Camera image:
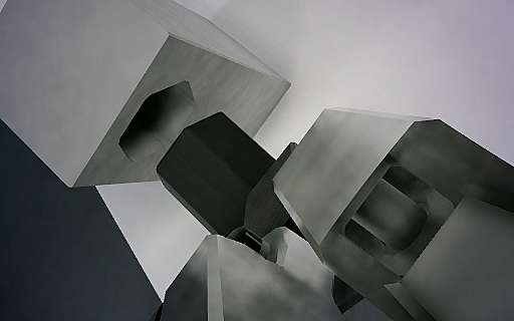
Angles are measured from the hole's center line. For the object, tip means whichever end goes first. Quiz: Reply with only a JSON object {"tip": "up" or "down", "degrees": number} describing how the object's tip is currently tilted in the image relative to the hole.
{"tip": "up", "degrees": 1.9}
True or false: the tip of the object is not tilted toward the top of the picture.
False
